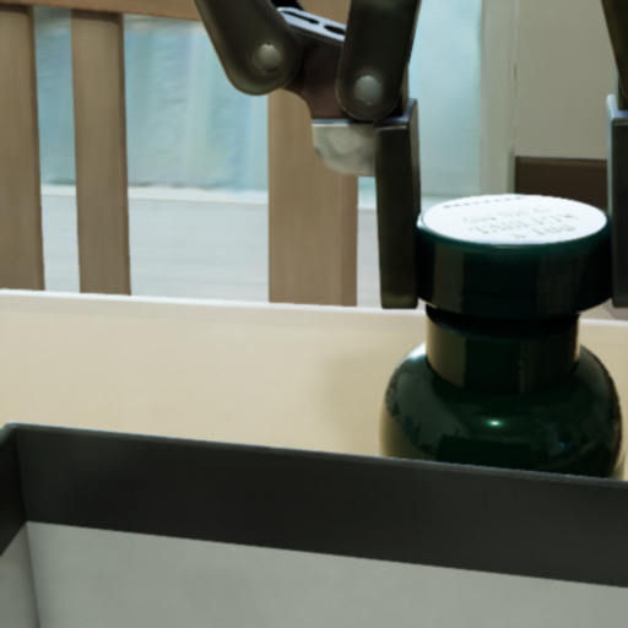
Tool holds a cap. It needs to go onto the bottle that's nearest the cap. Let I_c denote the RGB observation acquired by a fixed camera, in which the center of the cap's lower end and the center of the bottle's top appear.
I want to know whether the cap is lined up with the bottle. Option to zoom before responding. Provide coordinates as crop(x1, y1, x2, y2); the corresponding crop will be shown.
crop(298, 130, 628, 460)
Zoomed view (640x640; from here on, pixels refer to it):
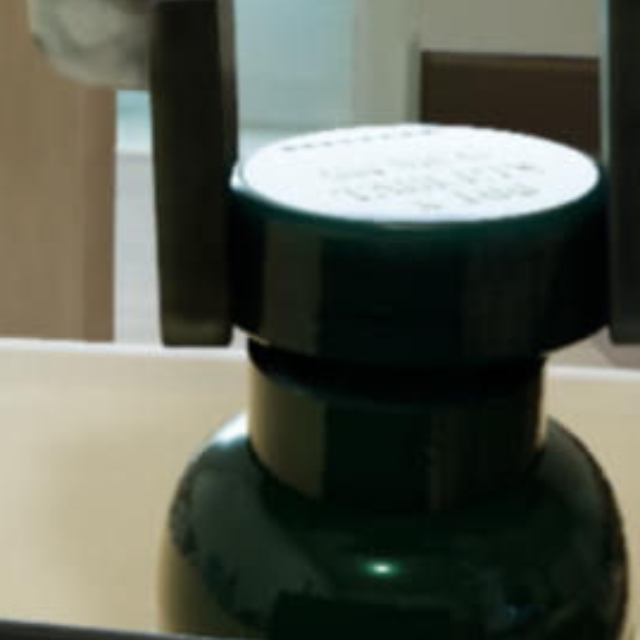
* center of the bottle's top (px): [396, 344]
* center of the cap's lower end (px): [416, 306]
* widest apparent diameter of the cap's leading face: 394 px
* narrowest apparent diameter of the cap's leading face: 122 px
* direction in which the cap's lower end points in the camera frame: [0.02, 0.95, 0.33]
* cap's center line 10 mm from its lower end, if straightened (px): [418, 216]
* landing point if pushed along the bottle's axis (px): [415, 334]
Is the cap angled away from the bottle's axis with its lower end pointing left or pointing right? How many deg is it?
0°
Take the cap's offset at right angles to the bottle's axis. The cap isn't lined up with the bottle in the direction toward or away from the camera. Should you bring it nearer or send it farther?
Nearer
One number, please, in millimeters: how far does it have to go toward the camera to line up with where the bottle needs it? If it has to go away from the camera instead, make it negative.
+2 mm
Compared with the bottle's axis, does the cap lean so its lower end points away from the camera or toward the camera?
toward
